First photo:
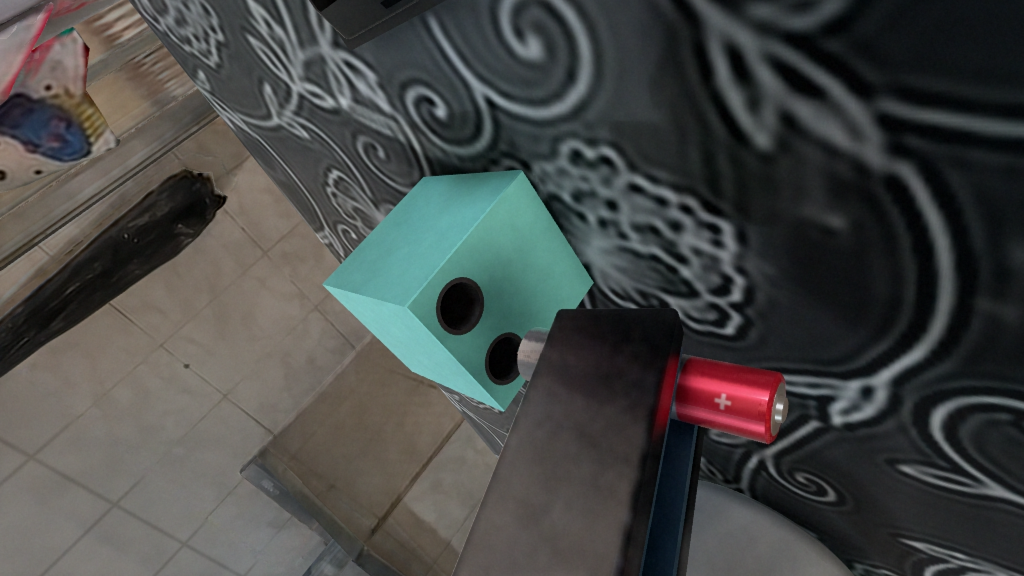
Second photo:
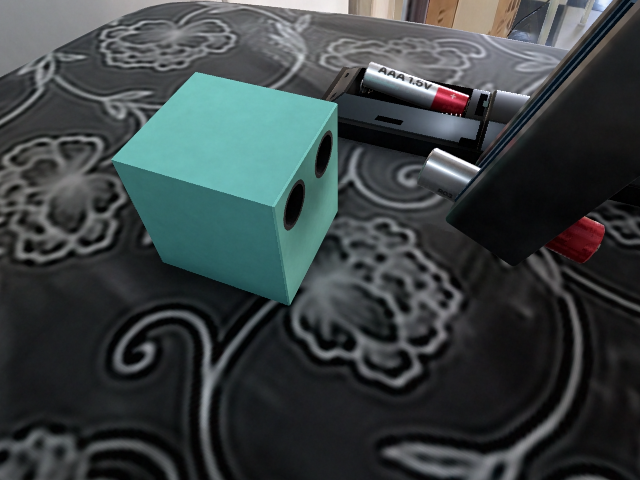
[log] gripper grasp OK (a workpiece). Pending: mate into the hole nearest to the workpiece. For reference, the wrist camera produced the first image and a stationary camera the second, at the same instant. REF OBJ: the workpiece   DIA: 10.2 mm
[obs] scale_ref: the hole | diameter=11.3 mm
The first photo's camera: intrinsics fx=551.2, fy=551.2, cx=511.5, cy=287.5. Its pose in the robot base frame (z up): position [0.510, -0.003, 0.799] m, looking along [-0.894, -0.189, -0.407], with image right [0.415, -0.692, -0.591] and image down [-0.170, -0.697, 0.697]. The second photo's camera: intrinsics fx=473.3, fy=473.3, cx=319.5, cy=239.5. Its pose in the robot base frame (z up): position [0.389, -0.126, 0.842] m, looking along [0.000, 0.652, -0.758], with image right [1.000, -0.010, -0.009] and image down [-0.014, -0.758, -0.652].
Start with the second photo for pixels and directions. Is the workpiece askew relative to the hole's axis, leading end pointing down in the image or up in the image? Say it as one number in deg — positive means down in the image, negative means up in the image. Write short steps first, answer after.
Leading end at [424, 165]
30 mm back along its center line: [538, 219]
If it were straight, that would be at [548, 195]
The difference has a component of 25.5 px down in the image
At about 4.27 px/mm, that's 25.5 / 4.27 = 6.0 mm
Its tail end leans asin(6.0 / 30) = 12° that way, so its leading end points up in the image
Answer: -12

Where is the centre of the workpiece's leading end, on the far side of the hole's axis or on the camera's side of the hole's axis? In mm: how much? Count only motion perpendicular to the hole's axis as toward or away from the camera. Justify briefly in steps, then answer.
The second photo: leading end at [424, 165], hole at [324, 154]
The first photo: leading end at [531, 353], hole at [460, 306]
Let g be the gap along the axis, d the offset away from the second photo's camera, and s the offset downward in the second photo
s ≈ -3.6 mm
In the second photo it looks 25.4 mm out along the axis: 0.96 g + 0.29 d = 25.4
In the first photo it looks 5.6 mm across the axis (down is positive): -0.96 d - 0.28 s = 5.6
Solving: g = 27.9 mm, d = -4.8 mm
Answer: Camera's side, 4.8 mm
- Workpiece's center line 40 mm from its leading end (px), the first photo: [753, 403]
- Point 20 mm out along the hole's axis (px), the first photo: [518, 319]
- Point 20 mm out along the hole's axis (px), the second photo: [393, 172]
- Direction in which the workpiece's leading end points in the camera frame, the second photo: [-0.86, -0.47, 0.22]
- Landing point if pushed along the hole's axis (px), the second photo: [322, 140]
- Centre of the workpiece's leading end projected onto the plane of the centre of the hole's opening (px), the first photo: [447, 328]

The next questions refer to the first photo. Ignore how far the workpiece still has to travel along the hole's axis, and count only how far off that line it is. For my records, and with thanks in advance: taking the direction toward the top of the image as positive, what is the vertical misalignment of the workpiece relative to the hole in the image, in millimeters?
-5.7 mm
